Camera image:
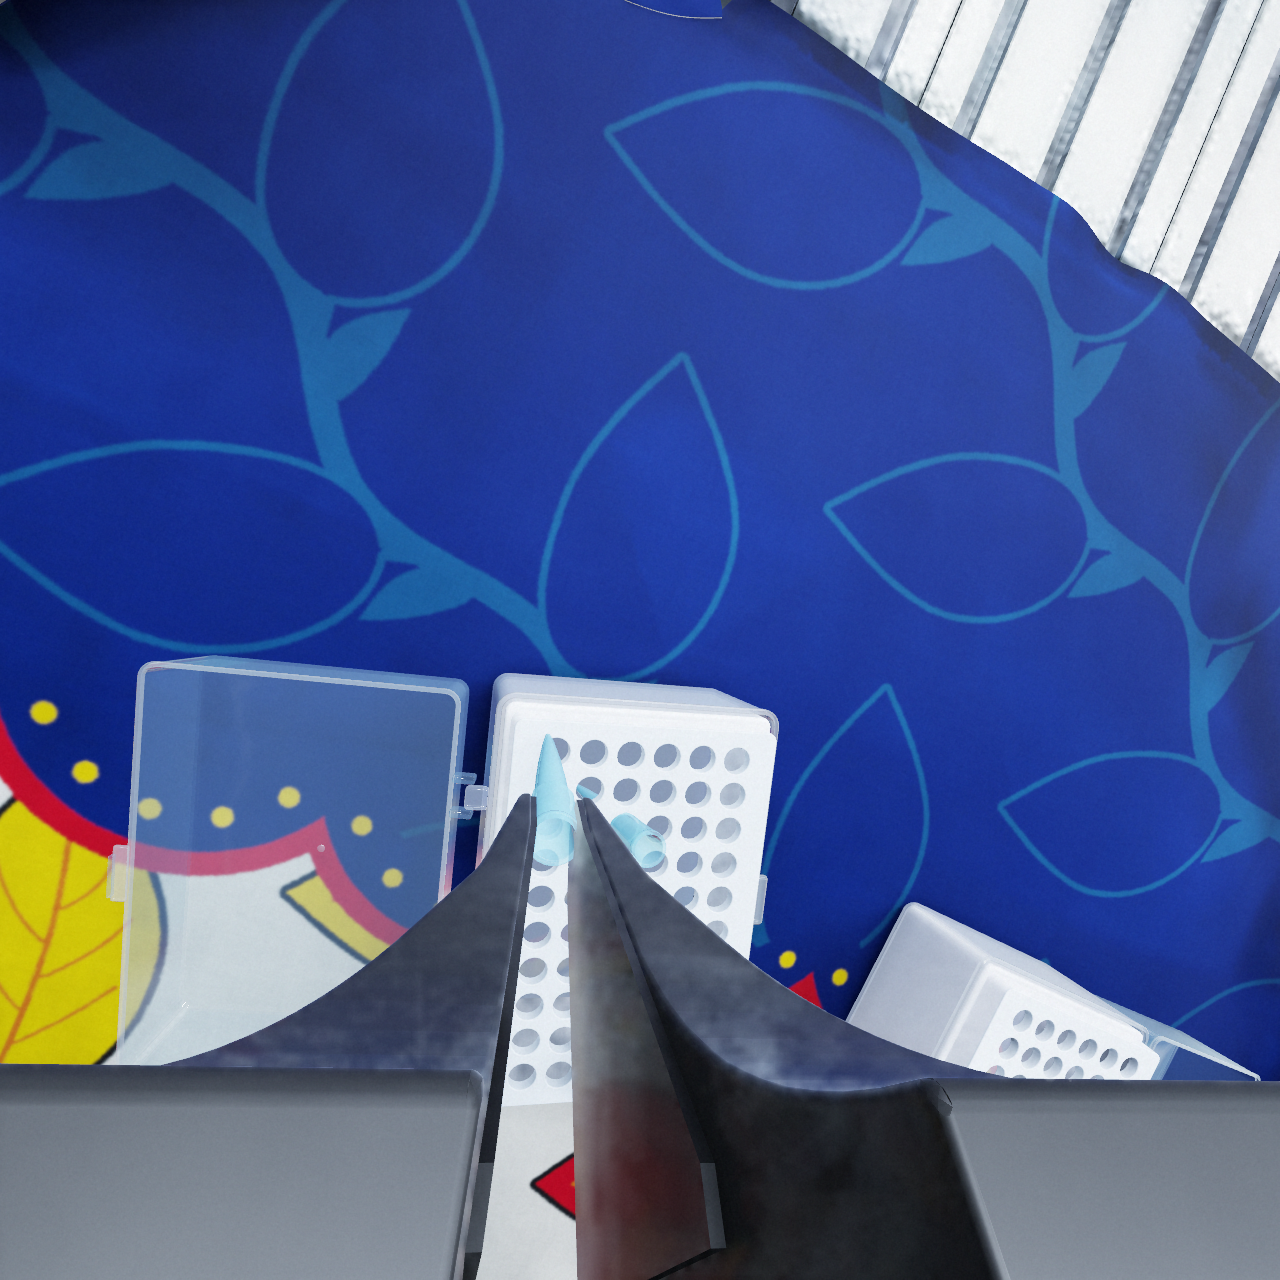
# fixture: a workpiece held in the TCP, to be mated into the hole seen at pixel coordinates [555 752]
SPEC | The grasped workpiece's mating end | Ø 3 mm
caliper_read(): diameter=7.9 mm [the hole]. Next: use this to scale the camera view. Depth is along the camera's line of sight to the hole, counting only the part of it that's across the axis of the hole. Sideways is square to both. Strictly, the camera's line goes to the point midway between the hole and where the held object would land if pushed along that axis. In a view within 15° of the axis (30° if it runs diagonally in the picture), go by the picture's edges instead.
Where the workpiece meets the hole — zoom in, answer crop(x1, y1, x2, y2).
crop(510, 680, 630, 800)
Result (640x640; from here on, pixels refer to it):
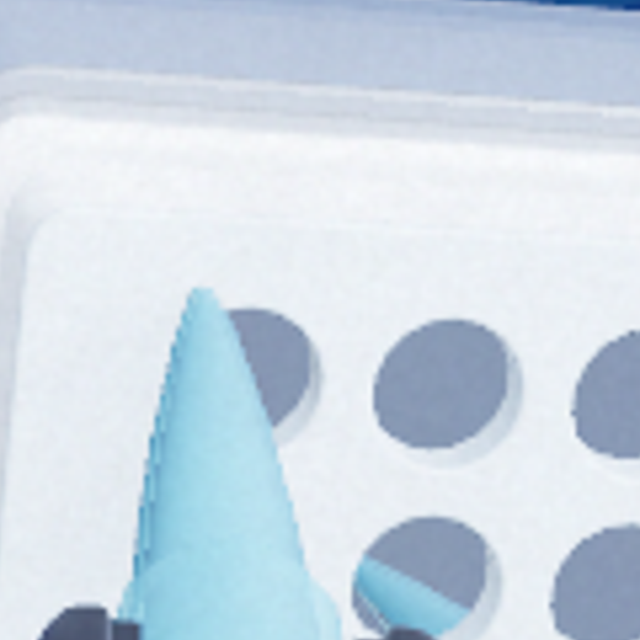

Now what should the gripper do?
Swing the workpiece's rear end 6 deg to the right, pivoting on its leading end. Shift the workpiece 5.5 mm further from the camera. Then slide it straight in.

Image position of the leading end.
(202, 300)

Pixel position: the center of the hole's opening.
(244, 385)

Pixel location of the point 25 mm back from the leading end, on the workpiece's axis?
(211, 442)

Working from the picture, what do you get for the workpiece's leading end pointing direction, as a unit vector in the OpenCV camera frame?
[-0.14, -0.12, 0.98]

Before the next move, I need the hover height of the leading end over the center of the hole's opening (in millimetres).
1.6

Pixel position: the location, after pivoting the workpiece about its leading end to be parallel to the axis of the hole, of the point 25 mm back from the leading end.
(269, 431)

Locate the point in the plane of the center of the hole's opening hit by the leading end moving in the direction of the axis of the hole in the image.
(198, 292)

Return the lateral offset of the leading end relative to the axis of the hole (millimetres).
5.5
